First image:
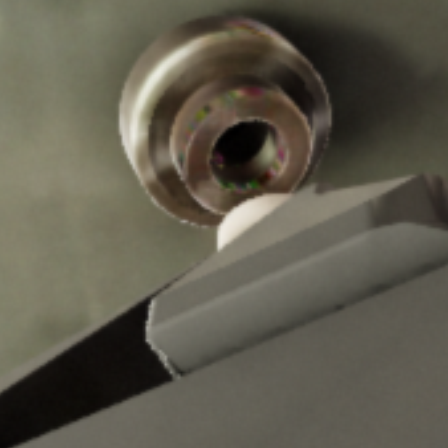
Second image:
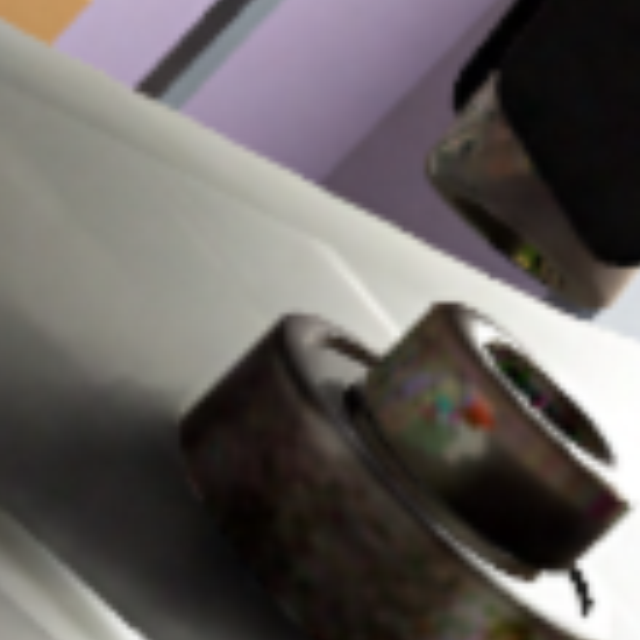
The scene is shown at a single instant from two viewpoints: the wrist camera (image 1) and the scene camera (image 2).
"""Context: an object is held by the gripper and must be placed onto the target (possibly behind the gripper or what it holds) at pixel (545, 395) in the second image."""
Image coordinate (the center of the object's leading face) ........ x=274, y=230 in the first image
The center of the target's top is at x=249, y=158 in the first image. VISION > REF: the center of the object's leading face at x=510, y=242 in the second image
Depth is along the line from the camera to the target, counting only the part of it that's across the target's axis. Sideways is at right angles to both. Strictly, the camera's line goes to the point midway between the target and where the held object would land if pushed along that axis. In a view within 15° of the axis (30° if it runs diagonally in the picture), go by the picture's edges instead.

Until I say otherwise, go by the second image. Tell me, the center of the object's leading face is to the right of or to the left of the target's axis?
left
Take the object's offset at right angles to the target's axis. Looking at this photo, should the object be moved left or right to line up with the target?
It should be moved right.
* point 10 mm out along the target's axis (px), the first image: x=273, y=192
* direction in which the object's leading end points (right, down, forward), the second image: [-0.61, 0.78, -0.12]
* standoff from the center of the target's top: 5 mm
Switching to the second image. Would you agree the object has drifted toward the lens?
No
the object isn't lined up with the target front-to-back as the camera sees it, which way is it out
back, away from the camera
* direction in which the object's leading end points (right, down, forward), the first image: [-0.07, -0.73, 0.68]
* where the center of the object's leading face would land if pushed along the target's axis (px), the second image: x=456, y=296
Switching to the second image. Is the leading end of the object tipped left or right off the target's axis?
right
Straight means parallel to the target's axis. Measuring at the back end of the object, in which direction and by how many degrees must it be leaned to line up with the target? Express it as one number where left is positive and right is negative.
-6°
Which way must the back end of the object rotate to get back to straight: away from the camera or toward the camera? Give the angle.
Toward the camera, 17°
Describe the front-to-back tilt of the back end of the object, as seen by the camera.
Leaning away from the camera
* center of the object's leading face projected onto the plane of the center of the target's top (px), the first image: x=262, y=213
